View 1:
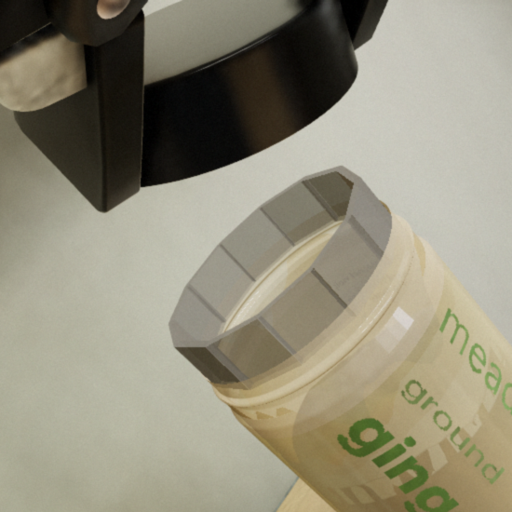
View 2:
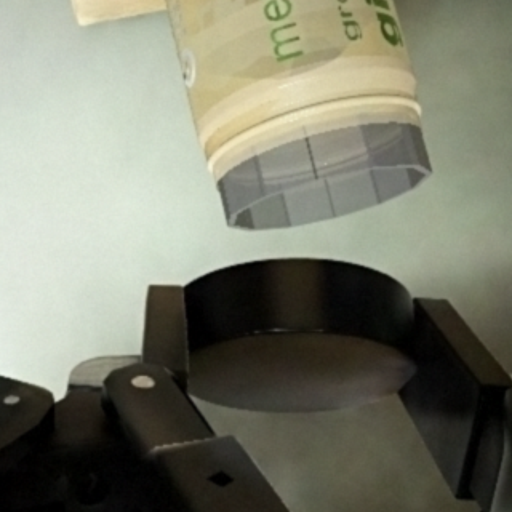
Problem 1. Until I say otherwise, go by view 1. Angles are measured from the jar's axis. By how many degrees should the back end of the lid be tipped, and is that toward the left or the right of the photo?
19.4°, toward the left.
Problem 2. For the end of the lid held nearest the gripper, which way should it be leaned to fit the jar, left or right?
left
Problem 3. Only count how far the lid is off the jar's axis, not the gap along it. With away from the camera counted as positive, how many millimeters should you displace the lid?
-7.5 mm
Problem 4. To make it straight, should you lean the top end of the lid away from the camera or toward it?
away
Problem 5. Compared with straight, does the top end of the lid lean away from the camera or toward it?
toward
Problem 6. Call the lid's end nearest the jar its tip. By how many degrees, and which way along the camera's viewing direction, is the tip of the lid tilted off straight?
9.0° away from the camera
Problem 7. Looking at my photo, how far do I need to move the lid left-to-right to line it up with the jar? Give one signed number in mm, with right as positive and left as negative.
-10.7 mm
